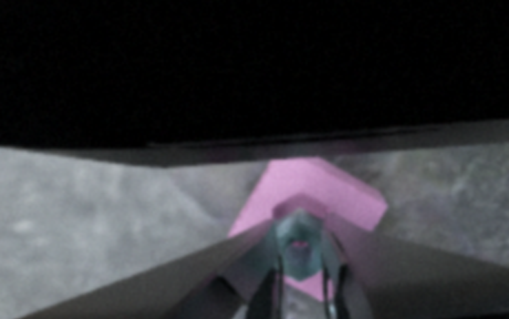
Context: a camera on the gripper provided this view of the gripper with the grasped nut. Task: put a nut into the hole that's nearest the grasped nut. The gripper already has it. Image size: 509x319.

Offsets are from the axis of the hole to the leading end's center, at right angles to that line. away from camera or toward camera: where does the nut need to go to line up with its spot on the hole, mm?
away from camera, 3 mm
